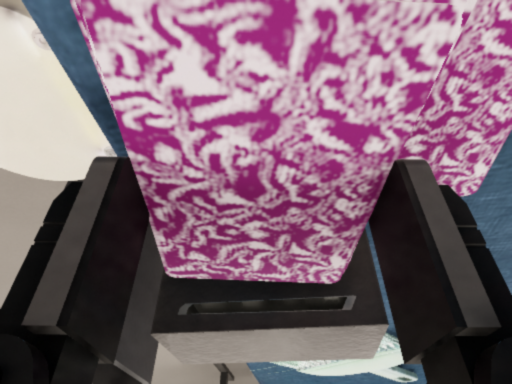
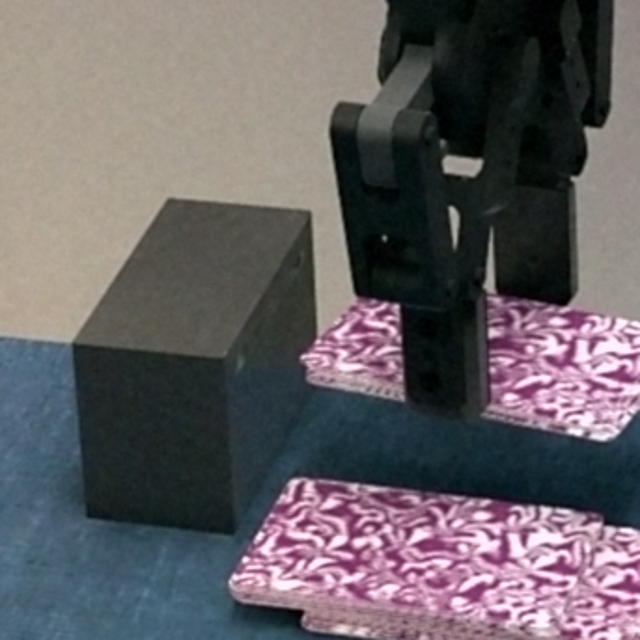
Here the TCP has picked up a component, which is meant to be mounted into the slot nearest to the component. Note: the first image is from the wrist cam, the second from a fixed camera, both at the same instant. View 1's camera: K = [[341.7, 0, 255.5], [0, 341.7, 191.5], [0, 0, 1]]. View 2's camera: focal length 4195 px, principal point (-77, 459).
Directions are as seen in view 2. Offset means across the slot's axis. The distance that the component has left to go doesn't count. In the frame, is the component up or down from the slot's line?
It's down from the line in the frame.
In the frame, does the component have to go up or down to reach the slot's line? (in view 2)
It has to go up in the frame.
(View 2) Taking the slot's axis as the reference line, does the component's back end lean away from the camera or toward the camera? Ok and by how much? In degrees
Toward, 6°
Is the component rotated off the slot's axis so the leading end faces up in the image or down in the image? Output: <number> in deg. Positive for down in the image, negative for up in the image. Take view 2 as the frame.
-5
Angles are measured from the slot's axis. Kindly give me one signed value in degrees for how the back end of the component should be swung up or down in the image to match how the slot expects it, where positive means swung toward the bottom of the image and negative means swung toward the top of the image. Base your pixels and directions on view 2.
-5°
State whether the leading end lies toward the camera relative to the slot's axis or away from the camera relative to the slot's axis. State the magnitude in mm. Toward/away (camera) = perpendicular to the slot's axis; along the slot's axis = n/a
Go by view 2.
Away, 2 mm
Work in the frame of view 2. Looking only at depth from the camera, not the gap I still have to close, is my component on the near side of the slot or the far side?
It's on the far side.
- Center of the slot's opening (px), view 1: (265, 306)
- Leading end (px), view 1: (257, 277)
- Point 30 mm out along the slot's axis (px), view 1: (254, 268)
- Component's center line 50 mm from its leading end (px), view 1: (261, 173)
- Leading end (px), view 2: (337, 322)
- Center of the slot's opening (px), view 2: (270, 308)
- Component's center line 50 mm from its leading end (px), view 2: (507, 356)
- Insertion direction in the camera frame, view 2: [-0.93, -0.11, 0.35]
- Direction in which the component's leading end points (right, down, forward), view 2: [-0.88, -0.20, 0.44]
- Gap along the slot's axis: 19 mm
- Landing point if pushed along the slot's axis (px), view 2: (271, 316)
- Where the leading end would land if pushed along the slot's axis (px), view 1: (264, 300)
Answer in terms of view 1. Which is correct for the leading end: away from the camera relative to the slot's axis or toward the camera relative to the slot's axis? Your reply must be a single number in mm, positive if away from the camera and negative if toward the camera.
3
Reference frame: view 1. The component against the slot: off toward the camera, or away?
away
